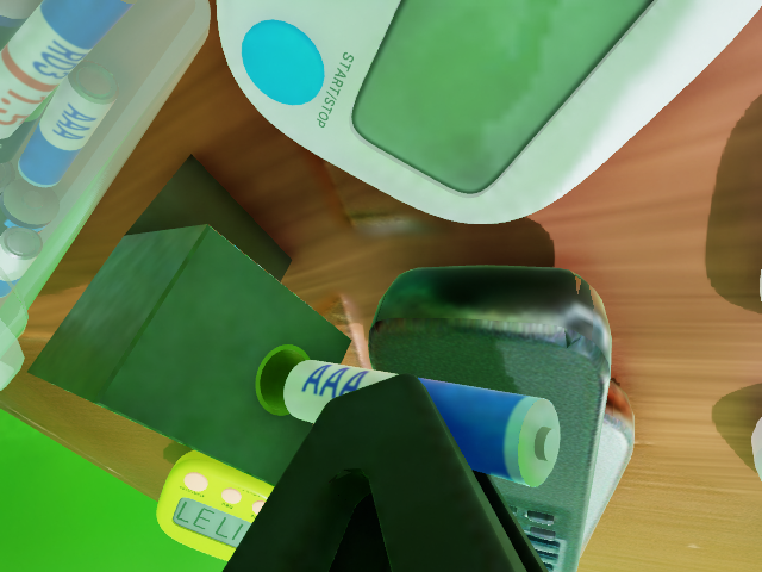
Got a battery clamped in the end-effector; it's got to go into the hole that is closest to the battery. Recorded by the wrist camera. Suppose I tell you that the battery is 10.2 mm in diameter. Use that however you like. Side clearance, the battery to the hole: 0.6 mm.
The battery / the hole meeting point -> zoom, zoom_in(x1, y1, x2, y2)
zoom_in(130, 200, 450, 520)
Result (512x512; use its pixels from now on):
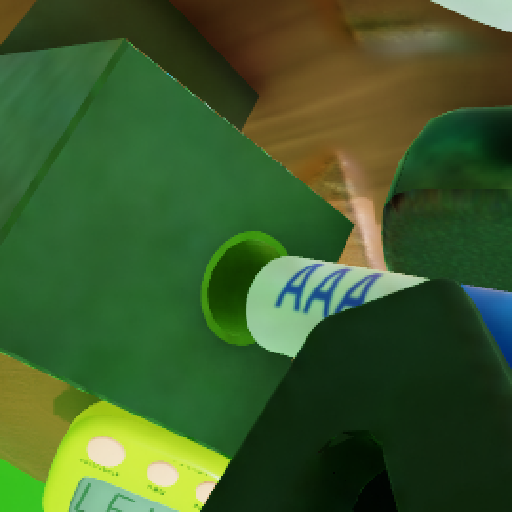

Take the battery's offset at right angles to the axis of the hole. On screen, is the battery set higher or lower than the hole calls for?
lower

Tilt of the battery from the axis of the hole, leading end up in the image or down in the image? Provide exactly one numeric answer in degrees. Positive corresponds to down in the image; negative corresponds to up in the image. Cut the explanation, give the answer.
0

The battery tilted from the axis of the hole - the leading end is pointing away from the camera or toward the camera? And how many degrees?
0°

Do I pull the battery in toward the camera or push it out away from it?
Push it out away from the camera, 3 mm.

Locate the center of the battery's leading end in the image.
[281, 302]

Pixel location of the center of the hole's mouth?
[249, 287]

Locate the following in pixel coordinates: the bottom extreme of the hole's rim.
[237, 336]

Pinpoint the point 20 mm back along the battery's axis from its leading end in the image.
[416, 333]

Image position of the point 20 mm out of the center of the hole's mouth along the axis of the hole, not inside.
[365, 313]

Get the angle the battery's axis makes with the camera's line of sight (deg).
40

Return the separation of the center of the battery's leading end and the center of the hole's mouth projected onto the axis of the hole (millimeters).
10

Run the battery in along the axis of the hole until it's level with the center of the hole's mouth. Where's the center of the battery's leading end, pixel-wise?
[230, 290]

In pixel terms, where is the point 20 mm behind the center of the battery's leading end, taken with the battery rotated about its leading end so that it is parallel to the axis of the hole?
[415, 333]
